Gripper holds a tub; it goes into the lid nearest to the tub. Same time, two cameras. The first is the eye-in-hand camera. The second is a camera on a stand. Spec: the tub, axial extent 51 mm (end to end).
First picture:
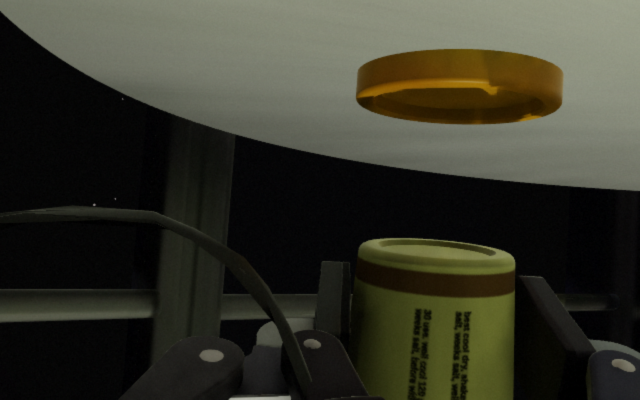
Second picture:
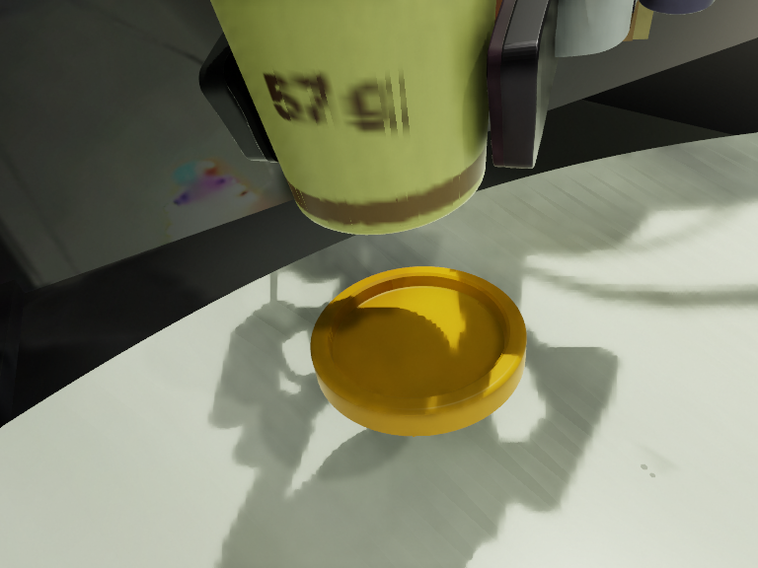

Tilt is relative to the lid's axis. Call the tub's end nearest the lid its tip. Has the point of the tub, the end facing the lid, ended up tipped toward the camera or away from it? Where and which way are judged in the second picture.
Away from it
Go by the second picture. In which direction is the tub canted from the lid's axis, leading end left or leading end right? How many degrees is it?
Right, 1.7 degrees
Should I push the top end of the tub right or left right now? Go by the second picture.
Right
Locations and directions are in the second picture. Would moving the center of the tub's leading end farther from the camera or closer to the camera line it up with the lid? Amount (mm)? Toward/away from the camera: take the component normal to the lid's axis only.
Closer, 4 mm
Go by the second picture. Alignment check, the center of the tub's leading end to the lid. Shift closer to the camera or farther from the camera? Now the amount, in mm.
Closer, 4 mm
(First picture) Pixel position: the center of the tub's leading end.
[435, 247]
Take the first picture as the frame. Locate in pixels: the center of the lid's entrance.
[455, 106]
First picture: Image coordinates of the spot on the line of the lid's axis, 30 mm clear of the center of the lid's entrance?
[448, 225]
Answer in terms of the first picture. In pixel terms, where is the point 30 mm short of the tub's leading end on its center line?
[427, 367]
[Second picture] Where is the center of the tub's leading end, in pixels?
[388, 180]
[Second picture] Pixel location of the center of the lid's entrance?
[415, 326]
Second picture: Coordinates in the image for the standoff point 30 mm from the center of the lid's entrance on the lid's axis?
[402, 214]
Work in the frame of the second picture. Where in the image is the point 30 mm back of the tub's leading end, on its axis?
[362, 15]
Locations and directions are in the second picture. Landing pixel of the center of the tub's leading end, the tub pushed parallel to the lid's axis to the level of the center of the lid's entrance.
[405, 316]
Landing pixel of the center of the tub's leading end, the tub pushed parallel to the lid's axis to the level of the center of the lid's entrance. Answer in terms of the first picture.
[444, 102]
